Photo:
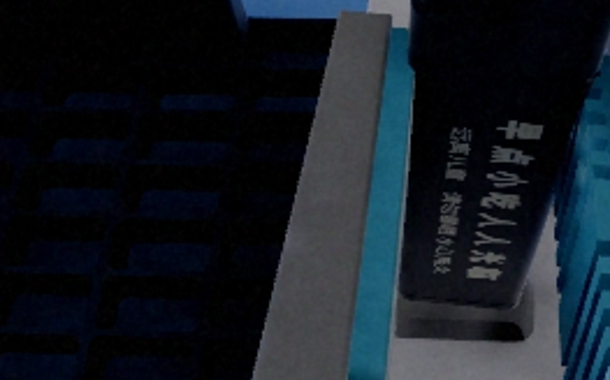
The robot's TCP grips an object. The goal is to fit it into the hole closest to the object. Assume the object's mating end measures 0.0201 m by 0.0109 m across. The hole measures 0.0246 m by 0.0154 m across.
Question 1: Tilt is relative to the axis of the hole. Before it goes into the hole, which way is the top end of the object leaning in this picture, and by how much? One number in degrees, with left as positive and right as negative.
-4°
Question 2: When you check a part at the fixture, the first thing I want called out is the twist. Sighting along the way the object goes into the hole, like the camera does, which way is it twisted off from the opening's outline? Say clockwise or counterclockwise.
clockwise
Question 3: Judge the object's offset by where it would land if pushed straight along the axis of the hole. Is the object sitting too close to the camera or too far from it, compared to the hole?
Too far
